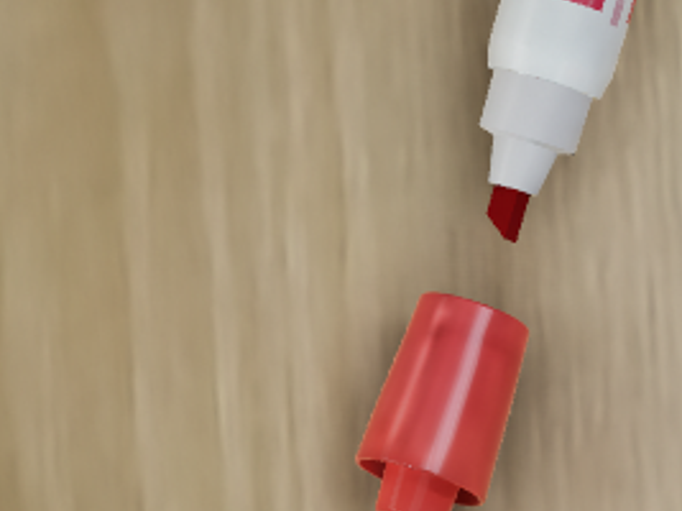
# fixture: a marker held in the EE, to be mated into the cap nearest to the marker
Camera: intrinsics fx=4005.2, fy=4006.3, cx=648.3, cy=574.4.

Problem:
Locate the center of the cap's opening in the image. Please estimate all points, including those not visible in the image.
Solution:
[475, 313]
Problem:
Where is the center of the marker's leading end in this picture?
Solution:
[503, 239]
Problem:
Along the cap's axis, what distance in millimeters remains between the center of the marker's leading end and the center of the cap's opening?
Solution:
8.8 mm
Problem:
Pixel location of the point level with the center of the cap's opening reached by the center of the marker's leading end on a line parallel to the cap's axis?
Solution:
[481, 303]
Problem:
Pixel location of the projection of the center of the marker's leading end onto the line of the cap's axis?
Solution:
[496, 249]
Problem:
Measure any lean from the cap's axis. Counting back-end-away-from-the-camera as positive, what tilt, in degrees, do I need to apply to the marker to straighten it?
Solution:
9.9 degrees
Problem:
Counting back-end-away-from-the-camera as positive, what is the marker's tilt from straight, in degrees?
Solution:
-9.9 degrees
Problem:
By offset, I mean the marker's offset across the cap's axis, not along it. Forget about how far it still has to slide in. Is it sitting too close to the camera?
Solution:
Yes
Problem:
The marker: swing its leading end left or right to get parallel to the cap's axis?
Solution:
left
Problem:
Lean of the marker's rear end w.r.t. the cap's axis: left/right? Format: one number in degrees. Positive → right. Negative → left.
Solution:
-1.8
